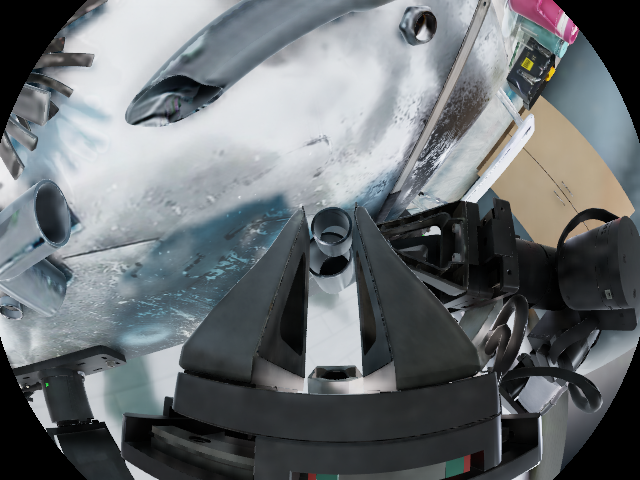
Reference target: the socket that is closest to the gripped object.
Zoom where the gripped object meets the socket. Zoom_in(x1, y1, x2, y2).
zoom_in(270, 190, 390, 310)
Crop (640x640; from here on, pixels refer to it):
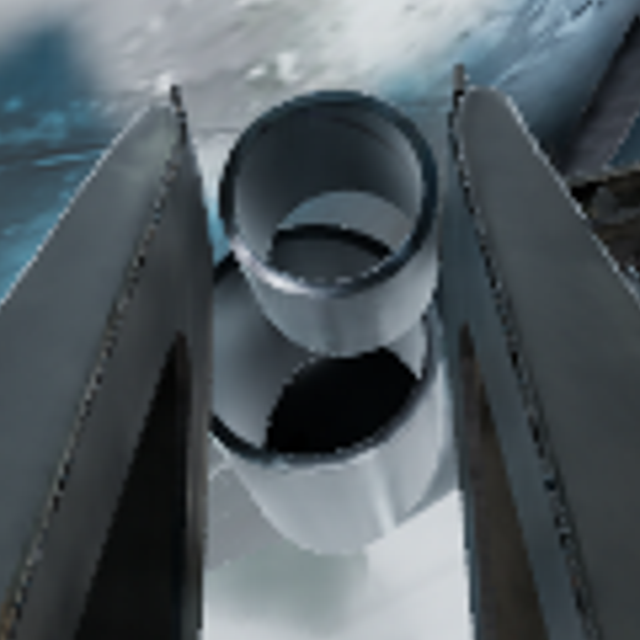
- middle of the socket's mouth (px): [308, 343]
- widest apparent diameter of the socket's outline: 232 px
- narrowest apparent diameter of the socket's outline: 216 px
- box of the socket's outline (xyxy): [193, 237, 424, 455]
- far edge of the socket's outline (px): [284, 240]
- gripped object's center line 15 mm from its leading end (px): [334, 221]
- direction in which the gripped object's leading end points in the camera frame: [0.13, 0.27, 0.95]
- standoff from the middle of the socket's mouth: 3.4 mm
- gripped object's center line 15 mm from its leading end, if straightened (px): [333, 203]
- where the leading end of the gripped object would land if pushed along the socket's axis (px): [347, 279]

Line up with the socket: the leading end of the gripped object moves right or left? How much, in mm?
5.6 mm left

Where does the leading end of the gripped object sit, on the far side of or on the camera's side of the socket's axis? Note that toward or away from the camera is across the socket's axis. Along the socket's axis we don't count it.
far side

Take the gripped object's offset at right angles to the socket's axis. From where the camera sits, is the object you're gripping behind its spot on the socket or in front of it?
Behind

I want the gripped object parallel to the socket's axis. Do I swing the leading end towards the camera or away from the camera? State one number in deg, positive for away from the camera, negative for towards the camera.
-7
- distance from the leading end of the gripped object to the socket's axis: 8.2 mm
